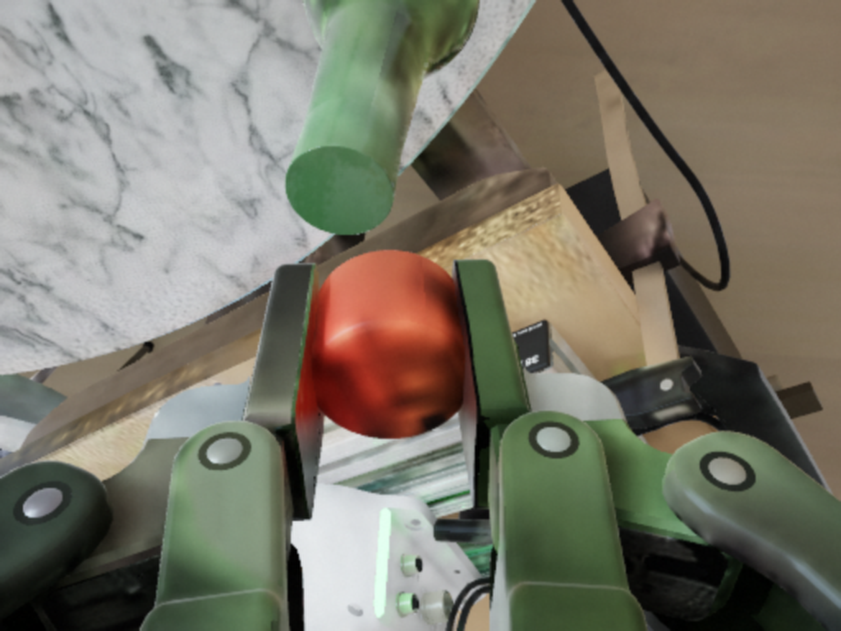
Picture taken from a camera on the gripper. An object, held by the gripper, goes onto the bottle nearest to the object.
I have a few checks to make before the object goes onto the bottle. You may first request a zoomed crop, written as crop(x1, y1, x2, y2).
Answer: crop(240, 20, 720, 500)
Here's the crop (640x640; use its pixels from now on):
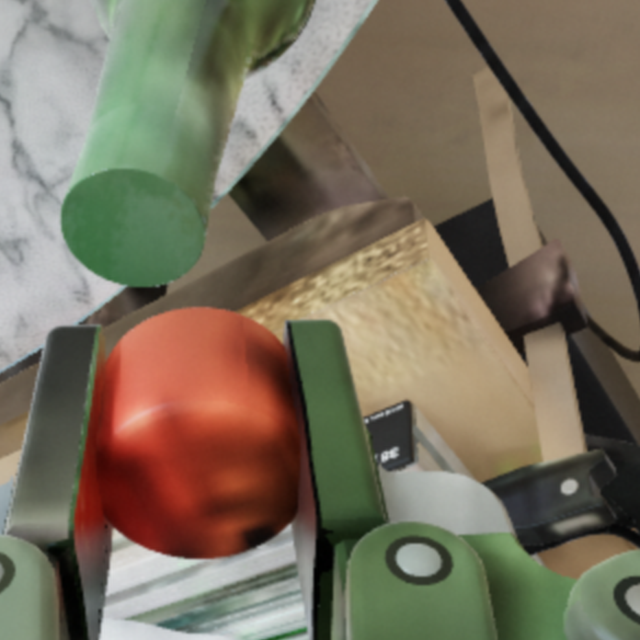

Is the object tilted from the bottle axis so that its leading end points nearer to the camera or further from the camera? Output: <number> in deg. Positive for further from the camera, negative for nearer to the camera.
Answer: 8.6

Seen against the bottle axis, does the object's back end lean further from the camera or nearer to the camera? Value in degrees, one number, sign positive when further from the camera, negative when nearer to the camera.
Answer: -8.6

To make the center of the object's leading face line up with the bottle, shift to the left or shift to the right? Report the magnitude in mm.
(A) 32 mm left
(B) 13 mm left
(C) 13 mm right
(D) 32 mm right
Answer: B

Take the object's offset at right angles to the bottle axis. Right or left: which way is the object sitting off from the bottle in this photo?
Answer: right
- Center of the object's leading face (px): (200, 388)
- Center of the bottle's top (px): (132, 231)
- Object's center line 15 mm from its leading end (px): (202, 469)
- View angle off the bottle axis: 37.8 degrees
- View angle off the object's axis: 38.1 degrees
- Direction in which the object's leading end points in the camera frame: [-0.05, -0.62, 0.78]
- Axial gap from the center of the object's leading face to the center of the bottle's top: 28 mm
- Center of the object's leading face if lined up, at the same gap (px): (96, 366)
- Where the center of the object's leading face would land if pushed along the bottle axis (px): (221, 251)
